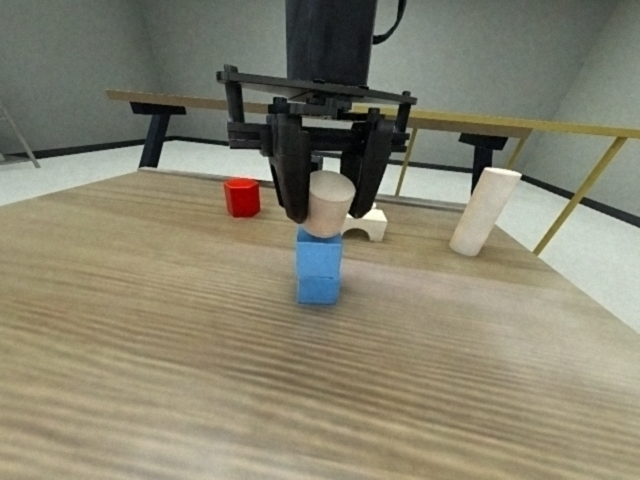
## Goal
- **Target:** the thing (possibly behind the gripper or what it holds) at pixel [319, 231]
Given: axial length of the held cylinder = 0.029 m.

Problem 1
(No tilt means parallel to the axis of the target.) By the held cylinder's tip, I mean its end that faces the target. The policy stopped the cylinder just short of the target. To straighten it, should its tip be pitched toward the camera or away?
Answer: Its tip should be pitched toward the camera.

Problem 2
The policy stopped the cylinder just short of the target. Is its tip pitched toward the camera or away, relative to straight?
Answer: Its tip is pitched away from the camera.
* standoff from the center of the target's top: 7.6 mm
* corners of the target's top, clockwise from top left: [299, 220], [339, 223], [343, 244], [295, 241]

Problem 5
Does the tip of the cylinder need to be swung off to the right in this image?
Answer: Yes.
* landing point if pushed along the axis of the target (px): [320, 231]
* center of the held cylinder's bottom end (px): [320, 221]
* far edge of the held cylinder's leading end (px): [322, 207]
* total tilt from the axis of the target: 19°
